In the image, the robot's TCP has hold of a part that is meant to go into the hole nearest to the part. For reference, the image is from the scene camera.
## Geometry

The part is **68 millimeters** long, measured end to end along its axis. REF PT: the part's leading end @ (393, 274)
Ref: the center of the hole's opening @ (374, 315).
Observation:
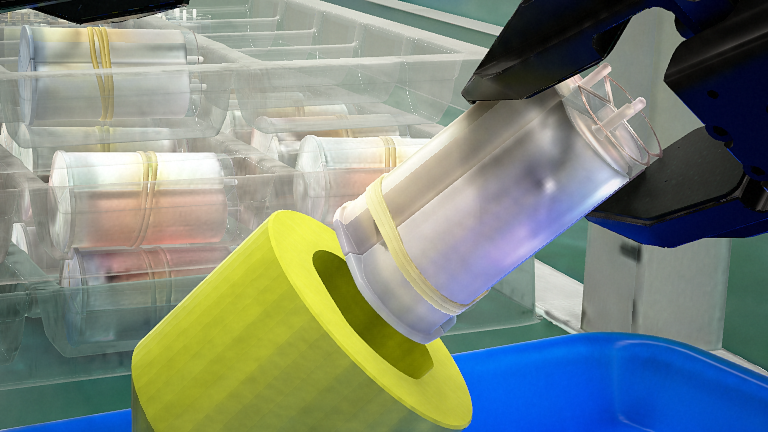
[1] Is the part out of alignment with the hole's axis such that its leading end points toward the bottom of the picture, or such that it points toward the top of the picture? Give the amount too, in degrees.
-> 4° up
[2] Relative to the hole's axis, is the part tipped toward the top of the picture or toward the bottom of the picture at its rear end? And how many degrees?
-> 4° down
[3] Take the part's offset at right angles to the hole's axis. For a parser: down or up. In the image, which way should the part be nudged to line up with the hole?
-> down
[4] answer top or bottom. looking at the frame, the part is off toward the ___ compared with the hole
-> top
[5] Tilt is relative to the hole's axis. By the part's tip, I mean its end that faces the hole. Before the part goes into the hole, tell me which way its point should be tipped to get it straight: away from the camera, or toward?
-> Toward
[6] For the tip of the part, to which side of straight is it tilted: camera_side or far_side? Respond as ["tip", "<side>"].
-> ["tip", "far_side"]
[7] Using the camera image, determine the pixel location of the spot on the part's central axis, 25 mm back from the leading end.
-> (474, 210)
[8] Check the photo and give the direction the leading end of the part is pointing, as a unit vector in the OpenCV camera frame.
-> [-0.71, 0.57, 0.40]
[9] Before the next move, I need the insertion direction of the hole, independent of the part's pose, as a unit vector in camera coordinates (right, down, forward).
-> [-0.71, 0.67, 0.23]
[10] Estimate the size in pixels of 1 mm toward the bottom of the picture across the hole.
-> 4.4
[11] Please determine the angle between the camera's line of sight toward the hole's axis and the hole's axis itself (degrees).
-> 74
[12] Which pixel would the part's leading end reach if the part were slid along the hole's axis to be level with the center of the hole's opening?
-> (361, 303)
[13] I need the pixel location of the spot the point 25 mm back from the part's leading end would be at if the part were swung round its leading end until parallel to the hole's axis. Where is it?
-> (473, 200)
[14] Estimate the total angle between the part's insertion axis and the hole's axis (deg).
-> 11
